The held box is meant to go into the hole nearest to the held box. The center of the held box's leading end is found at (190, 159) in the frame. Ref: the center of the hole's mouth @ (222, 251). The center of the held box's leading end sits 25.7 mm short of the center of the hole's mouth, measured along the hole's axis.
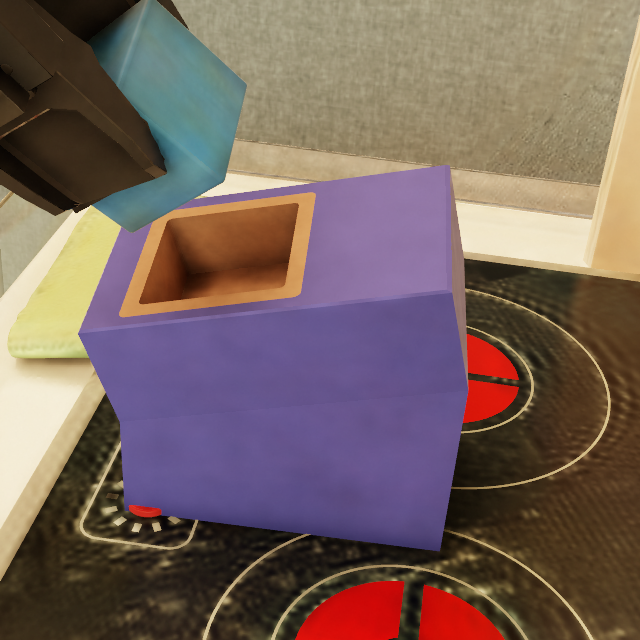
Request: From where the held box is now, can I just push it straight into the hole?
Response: No. Tilt the held box's back end 29.9° right, pivoting on its leading end. Roll it 8.7° counterclockwise, as seen from its back end. Then push it straight in.
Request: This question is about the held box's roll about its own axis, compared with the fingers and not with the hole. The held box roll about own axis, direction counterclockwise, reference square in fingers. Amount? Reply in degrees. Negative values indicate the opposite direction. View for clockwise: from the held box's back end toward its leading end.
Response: -7.7
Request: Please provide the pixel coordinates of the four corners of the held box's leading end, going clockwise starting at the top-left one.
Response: (160, 138), (250, 82), (226, 183), (130, 236)
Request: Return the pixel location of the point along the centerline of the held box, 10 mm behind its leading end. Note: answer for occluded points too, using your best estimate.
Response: (156, 132)
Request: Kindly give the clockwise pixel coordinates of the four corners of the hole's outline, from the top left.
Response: (167, 219), (300, 201), (284, 288), (137, 304)
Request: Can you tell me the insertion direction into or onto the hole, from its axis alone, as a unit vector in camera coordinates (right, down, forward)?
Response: [0.21, 0.76, 0.62]
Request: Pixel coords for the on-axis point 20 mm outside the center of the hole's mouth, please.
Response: (198, 180)
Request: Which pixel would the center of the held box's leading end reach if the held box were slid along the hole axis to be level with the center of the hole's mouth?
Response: (221, 252)
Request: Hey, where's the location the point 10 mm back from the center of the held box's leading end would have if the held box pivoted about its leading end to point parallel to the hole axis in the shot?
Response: (177, 119)
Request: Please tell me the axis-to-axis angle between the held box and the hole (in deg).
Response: 29.9
